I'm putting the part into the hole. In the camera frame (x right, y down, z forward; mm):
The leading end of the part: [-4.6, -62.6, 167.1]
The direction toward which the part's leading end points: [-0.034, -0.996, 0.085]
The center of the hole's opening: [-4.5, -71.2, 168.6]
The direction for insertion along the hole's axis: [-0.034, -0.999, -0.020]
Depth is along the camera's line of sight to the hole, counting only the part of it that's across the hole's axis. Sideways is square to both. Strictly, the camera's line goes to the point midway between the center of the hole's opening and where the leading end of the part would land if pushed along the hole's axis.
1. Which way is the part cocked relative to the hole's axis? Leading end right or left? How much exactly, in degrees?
0 degrees

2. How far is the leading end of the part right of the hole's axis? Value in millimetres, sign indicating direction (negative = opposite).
-0.4

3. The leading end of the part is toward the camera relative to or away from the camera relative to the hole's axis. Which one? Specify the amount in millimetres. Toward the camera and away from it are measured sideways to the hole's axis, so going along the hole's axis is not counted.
Toward, 1.7 mm

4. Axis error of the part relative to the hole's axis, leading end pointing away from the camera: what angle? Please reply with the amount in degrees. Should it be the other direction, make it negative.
+6
